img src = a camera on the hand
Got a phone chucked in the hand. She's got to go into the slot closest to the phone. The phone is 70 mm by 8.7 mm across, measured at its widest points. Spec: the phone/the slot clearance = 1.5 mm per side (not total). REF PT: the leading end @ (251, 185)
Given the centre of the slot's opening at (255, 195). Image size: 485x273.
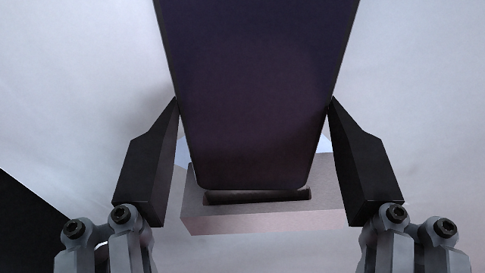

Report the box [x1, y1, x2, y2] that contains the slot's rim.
[202, 184, 312, 206]
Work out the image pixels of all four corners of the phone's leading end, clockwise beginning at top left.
(205, 180), (297, 180), (299, 191), (204, 191)
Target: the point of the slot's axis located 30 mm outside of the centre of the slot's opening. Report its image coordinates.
(250, 170)
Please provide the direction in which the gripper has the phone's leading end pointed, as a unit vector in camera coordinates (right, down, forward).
[0.01, 0.64, 0.76]
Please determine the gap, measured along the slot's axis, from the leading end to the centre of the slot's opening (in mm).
8 mm
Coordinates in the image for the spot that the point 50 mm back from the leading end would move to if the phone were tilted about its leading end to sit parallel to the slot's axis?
(240, 136)
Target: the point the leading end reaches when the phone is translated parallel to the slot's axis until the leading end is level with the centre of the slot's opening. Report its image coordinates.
(252, 191)
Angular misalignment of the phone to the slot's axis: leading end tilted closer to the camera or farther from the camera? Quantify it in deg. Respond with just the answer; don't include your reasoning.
Farther, 2°
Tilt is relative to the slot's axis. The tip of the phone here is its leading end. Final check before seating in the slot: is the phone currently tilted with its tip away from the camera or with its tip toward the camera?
It is tilted with its tip 2° away from the camera.
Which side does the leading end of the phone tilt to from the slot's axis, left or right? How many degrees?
Left, 7°
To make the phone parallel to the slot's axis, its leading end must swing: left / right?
Right
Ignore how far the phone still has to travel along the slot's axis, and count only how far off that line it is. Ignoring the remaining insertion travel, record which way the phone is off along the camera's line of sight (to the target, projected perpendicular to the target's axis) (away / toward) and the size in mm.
Away, 3 mm
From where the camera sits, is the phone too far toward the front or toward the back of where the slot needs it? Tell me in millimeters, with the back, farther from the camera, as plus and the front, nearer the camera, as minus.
+3 mm
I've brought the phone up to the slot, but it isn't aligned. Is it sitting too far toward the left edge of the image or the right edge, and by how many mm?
The left edge, 2 mm
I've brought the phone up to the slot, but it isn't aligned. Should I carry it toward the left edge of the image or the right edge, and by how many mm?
The right edge, 2 mm
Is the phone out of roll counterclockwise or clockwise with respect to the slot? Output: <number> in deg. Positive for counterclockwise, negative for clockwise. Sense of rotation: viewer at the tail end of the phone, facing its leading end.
0
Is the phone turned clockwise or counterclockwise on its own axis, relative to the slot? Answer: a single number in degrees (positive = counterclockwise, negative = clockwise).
0
